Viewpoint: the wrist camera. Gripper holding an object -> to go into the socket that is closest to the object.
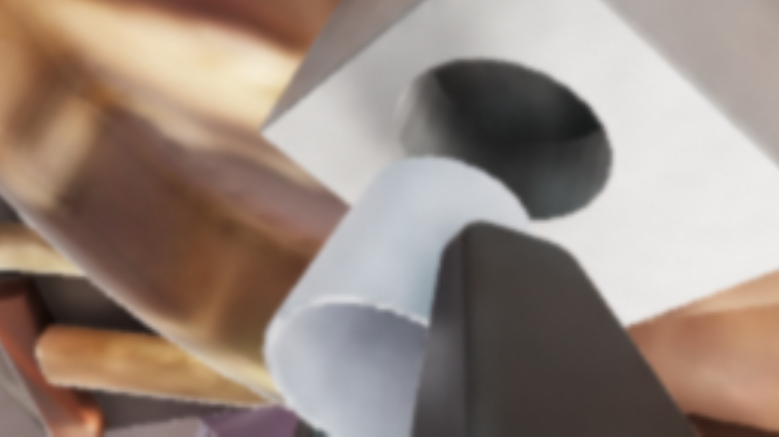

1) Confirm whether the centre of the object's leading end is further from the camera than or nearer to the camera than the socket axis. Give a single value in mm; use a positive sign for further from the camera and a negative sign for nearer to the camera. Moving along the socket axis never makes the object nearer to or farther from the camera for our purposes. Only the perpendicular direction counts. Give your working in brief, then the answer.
Leading end at (447, 225), socket at (501, 144)
Gap along the axis ≈ 5.2 mm
Pushed straight in, it lands at (461, 187)
Its miss has a component of 53.4 px further from the camera
Scale that way ≈ 6.59 px/mm
Offset = 53.4 / 6.59 = 8.1 mm
Answer: 8.1
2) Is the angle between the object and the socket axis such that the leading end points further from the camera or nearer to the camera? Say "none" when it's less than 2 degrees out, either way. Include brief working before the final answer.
Leading end at (447, 225)
10 mm back along its center line: (417, 302)
If it were straight, that would be at (417, 308)
The difference has a component of 5.3 px nearer to the camera
At about 6.14 px/mm, that's 5.3 / 6.14 = 0.9 mm
Its tail end leans asin(0.9 / 10) = 5° that way, so its leading end points further from the camera
Answer: further
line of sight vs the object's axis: 48 degrees
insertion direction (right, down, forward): [0.28, -0.59, 0.76]
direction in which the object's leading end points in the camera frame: [0.29, -0.51, 0.81]
